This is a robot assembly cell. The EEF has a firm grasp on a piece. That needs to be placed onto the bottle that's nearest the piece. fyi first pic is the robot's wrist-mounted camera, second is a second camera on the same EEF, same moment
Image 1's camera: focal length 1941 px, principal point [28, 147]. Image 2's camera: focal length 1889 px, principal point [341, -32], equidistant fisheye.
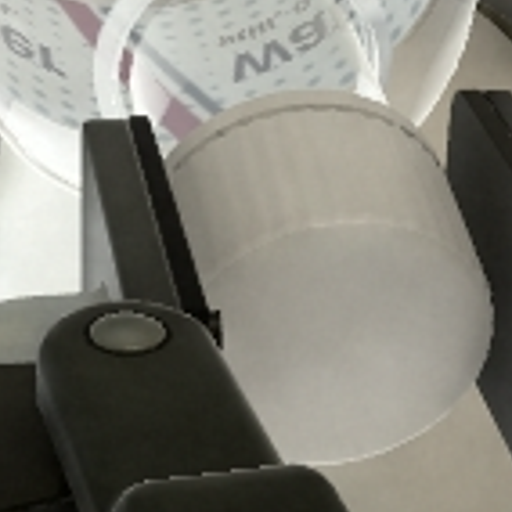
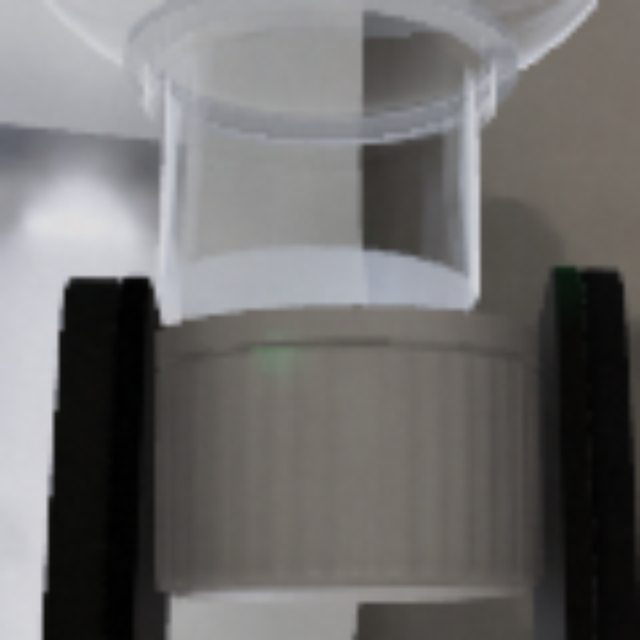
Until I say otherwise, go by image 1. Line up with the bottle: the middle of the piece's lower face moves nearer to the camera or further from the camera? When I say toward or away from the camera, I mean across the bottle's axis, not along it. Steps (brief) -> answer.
Image 1: leading end at [292, 217], bottle at [271, 158]
Image 2: leading end at [344, 342], bottle at [316, 297]
Let g be the gap along the axis, d the offset away from image 1's camera, and s the offset to the right in image 1
s ≈ 0.2 mm
In image 1 it looks 5.6 mm out along the axis: 0.53 g + 0.85 d = 5.6
In image 2 it looks 3.2 mm out along the axis: 0.96 g + 0.27 d - 0.1 s = 3.2
Solving: g = 1.8 mm, d = 5.5 mm
Answer: Nearer
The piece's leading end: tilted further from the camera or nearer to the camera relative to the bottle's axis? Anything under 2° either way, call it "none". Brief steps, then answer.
Leading end at [292, 217]
10 mm back along its center line: [314, 289]
If it were straight, that would be at [313, 280]
The difference has a component of 8.5 px further from the camera
At about 9.62 px/mm, that's 8.5 / 9.62 = 0.9 mm
Its tail end leans asin(0.9 / 10) = 5° that way, so its leading end points nearer to the camera
Answer: Nearer
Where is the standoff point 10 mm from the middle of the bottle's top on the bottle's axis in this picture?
[290, 219]
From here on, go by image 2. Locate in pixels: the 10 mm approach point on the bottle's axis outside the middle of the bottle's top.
[315, 439]
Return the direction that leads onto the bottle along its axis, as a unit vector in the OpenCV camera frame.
[0.00, -0.89, 0.45]
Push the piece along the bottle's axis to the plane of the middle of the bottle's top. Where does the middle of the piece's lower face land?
[344, 318]
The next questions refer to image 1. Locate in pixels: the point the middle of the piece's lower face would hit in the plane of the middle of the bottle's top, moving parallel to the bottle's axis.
[289, 207]
